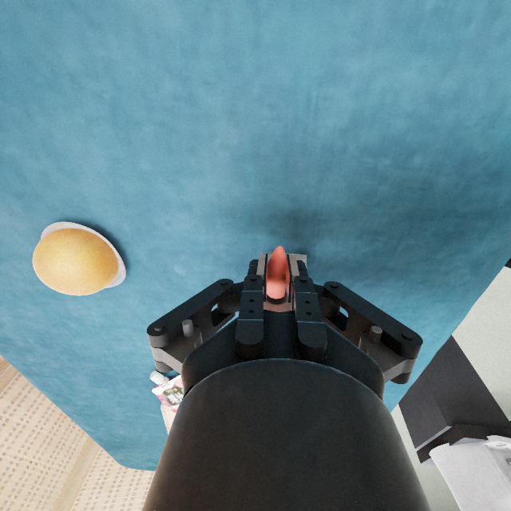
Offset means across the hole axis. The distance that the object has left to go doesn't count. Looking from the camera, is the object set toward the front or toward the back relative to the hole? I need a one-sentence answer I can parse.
It is set toward the back.

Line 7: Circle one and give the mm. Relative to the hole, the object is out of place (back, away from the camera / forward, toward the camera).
Back, away from the camera, 2 mm

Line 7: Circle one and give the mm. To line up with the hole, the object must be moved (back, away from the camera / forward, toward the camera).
Forward, toward the camera, 2 mm

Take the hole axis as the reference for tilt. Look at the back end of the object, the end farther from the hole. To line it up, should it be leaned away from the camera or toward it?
Toward it

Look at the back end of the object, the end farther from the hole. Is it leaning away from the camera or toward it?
Away

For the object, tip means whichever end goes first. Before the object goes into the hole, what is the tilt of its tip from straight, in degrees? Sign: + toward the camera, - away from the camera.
+3°
